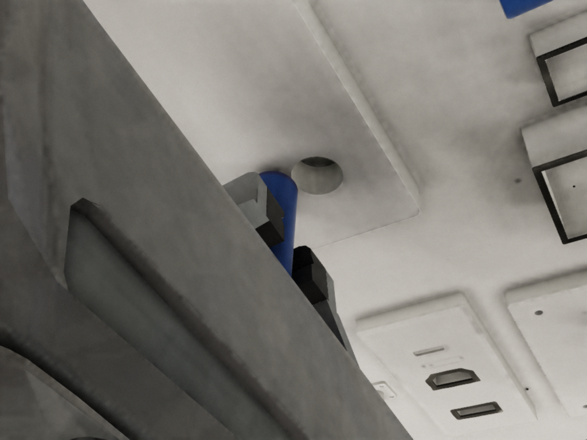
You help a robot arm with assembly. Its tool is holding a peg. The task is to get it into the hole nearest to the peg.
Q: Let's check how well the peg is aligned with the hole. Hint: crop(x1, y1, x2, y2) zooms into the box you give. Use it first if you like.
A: crop(160, 40, 400, 280)
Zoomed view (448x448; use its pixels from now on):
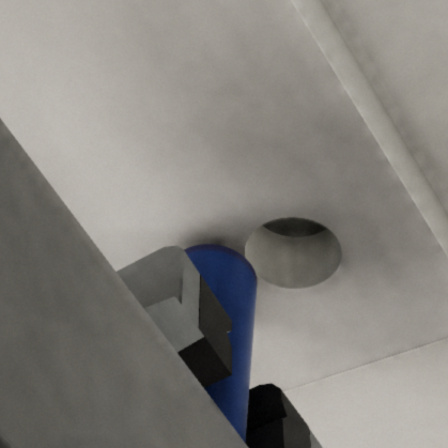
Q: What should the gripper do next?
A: Swing the peg's tail end 7° away from the camera, pivoting on its leading end. Shift the peg 13.9 mm right and 4.0 mm toward the camera. Then slide it straight in.
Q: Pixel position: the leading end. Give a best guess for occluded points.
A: (211, 279)
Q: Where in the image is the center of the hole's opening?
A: (293, 254)
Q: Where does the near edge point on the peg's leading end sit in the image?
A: (213, 242)
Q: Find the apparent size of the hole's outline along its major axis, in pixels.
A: 96 px
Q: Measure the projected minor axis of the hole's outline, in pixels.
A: 70 px
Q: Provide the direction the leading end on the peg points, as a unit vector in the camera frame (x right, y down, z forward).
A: [0.05, -0.64, 0.77]
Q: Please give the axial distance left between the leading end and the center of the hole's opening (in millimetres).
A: 4.0 mm
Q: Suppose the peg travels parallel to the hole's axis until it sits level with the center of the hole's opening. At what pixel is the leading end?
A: (213, 264)
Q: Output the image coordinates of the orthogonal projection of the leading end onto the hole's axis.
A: (292, 270)
